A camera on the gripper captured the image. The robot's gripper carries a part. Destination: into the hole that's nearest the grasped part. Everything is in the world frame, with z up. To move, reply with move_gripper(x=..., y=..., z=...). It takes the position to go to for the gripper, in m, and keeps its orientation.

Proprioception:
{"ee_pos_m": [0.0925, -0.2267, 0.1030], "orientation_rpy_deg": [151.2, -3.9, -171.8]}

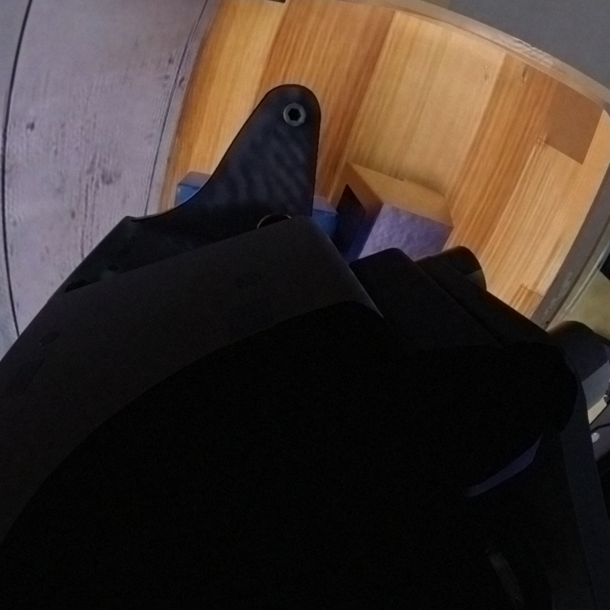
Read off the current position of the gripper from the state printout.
[0.0925, -0.2267, 0.1030]
